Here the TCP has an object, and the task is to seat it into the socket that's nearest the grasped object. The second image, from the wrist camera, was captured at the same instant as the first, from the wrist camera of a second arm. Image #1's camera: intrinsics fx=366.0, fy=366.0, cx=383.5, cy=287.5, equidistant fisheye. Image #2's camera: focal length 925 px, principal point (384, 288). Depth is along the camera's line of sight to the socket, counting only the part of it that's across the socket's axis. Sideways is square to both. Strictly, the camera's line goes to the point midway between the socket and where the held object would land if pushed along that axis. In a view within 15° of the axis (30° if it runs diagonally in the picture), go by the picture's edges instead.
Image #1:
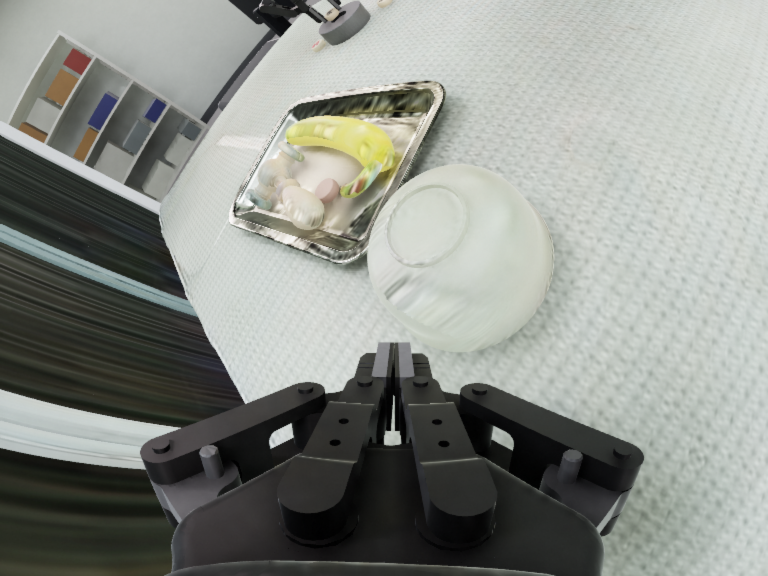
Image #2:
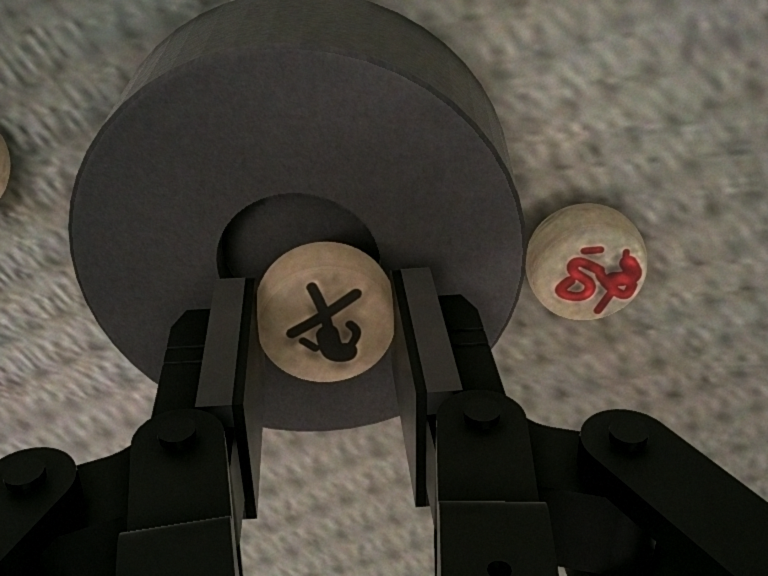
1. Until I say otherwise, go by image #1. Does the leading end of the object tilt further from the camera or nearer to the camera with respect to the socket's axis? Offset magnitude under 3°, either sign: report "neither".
neither
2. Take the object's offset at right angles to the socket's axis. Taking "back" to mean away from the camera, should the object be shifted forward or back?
forward
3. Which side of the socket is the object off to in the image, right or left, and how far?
Left, 4.7 mm
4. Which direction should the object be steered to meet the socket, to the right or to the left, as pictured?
It should be steered to the right.
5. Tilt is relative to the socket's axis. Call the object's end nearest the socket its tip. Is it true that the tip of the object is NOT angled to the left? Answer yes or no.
yes
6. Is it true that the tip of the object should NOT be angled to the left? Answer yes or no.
no
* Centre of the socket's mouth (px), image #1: (338, 16)
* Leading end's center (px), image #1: (334, 16)
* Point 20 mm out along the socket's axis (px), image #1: (330, 8)
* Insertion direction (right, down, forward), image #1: [0.55, 0.32, 0.77]
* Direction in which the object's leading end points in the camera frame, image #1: [0.61, 0.24, 0.76]
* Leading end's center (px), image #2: (324, 296)
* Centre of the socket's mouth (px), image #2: (298, 265)
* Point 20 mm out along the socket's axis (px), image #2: (288, 331)
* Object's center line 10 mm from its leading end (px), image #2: (326, 327)
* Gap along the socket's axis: 4.1 mm
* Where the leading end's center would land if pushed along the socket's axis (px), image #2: (325, 283)
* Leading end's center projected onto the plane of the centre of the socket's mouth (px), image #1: (335, 18)
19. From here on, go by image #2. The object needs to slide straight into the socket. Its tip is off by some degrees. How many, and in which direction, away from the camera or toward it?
3.1 degrees, away from the camera.
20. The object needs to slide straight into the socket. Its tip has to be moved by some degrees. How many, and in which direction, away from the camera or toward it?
3.1 degrees, toward the camera.
